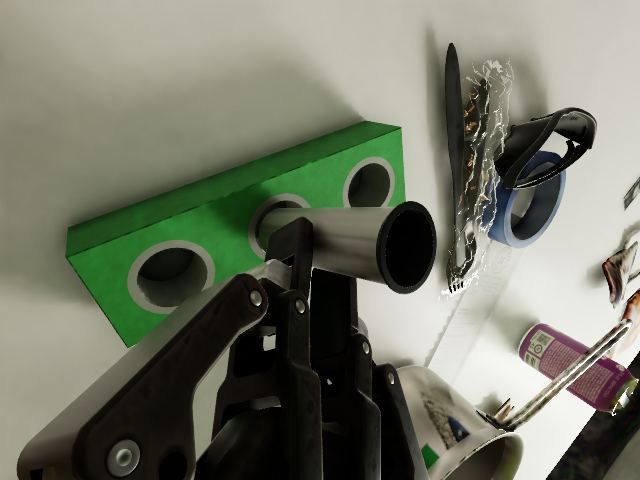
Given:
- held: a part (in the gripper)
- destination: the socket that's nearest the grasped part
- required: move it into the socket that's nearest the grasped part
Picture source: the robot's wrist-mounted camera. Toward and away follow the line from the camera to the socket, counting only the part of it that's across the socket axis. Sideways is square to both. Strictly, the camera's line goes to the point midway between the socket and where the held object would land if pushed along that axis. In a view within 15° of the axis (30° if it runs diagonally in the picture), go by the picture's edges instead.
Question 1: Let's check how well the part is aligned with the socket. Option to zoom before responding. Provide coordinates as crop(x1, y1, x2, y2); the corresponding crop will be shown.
crop(180, 190, 470, 480)
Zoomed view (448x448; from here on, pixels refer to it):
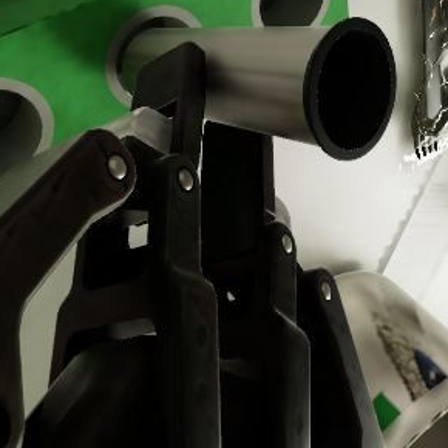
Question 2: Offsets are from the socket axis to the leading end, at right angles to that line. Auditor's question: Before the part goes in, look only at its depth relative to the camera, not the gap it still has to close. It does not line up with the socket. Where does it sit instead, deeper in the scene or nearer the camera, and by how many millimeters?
Nearer the camera, 2.1 mm
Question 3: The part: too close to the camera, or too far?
Too close
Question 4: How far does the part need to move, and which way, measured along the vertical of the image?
2.7 mm toward the top
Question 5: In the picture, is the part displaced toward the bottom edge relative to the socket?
Yes
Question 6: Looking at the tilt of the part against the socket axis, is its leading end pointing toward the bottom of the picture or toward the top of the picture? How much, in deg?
18 deg down
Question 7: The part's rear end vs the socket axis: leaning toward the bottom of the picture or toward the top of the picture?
up
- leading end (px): (155, 67)
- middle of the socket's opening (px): (159, 60)
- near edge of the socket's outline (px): (127, 34)
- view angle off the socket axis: 34 deg
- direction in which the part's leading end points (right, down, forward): [-0.64, -0.08, 0.76]
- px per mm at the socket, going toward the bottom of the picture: 2.9
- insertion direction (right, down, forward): [-0.52, -0.37, 0.77]
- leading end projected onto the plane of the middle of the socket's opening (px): (150, 62)
